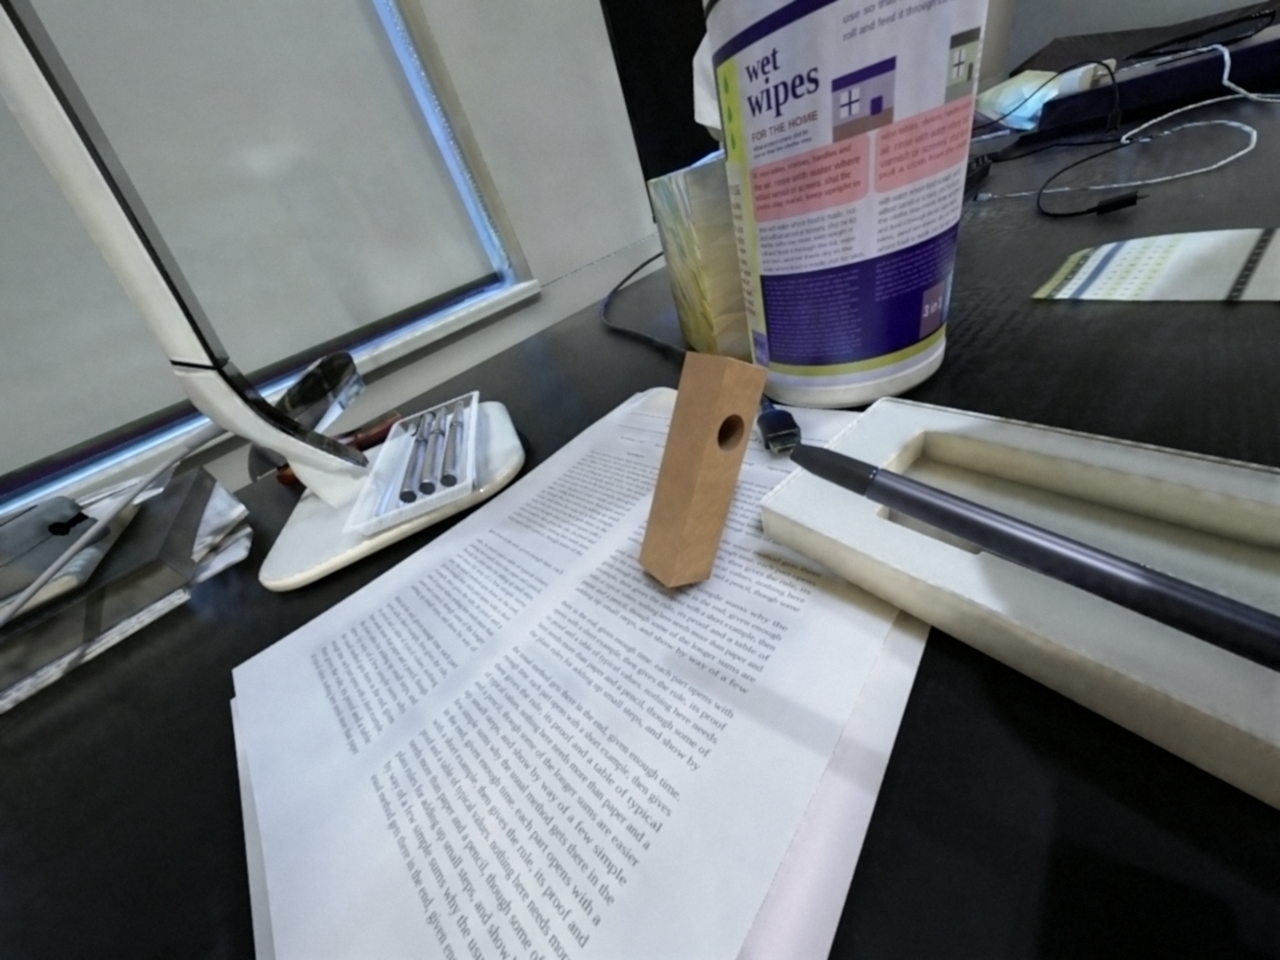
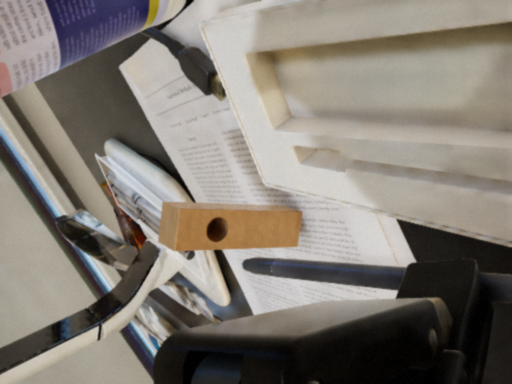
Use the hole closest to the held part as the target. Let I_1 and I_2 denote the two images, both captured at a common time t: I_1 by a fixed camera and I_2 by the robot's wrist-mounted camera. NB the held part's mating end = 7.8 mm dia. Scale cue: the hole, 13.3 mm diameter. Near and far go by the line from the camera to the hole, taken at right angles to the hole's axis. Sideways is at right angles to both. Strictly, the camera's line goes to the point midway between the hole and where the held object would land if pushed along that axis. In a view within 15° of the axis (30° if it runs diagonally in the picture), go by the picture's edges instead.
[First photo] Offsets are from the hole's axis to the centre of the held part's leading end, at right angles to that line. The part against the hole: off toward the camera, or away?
toward the camera
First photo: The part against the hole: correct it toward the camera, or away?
away
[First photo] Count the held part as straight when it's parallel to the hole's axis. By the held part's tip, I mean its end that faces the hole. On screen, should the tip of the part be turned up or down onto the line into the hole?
down
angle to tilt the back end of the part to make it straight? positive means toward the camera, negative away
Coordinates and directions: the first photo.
+13°
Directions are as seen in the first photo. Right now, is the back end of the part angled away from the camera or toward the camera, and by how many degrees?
Away from the camera, 13 degrees
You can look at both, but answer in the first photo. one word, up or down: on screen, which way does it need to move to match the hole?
down
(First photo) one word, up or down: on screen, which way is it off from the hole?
up
